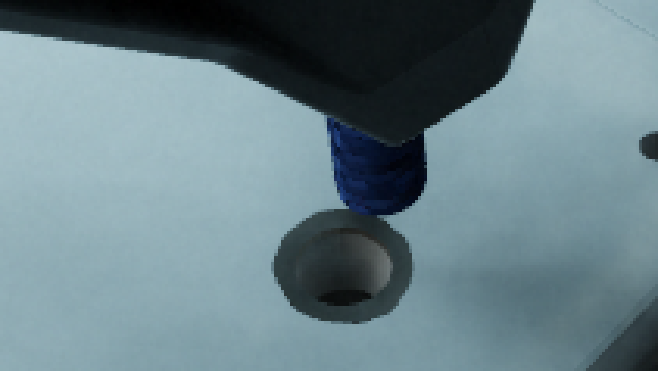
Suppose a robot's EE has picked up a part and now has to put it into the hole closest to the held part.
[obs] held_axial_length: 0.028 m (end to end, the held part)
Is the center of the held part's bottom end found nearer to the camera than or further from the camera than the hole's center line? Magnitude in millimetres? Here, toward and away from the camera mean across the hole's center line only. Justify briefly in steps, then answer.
Leading end at [381, 178], hole at [343, 266]
Gap along the axis ≈ 12.3 mm
Pushed straight in, it lands at [384, 260]
Its miss has a component of 3.9 px further from the camera
Scale that way ≈ 8.91 px/mm
Offset = 3.9 / 8.91 = 0.4 mm
Answer: 0.4 mm further
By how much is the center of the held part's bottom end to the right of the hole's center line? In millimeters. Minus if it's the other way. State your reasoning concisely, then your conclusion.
Leading end at [381, 178], hole at [343, 266]
Gap along the axis ≈ 12.3 mm
Pushed straight in, it lands at [384, 260]
Its miss has a component of 41.4 px to the right
Scale that way ≈ 10.97 px/mm
Offset = 41.4 / 10.97 = 3.8 mm
Answer: 3.8
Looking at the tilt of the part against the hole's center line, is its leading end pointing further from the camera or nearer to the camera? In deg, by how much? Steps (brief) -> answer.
Leading end at [381, 178]
10 mm back along its center line: [373, 112]
If it were straight, that would be at [378, 109]
The difference has a component of 2.5 px nearer to the camera
At about 9.16 px/mm, that's 2.5 / 9.16 = 0.3 mm
Its rear end leans asin(0.3 / 10) = 2° that way, so its leading end points further from the camera
Answer: 2° further
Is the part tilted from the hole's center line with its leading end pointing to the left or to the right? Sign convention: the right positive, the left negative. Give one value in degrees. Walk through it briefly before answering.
Leading end at [381, 178]
10 mm back along its center line: [373, 112]
If it were straight, that would be at [378, 109]
The difference has a component of 5.1 px to the left
At about 11.63 px/mm, that's 5.1 / 11.63 = 0.4 mm
Its rear end leans asin(0.4 / 10) = 2° that way, so its leading end points to the right
Answer: 2
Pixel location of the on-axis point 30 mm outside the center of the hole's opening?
[331, 59]
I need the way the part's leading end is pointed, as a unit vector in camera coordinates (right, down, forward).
[0.11, 0.54, 0.83]
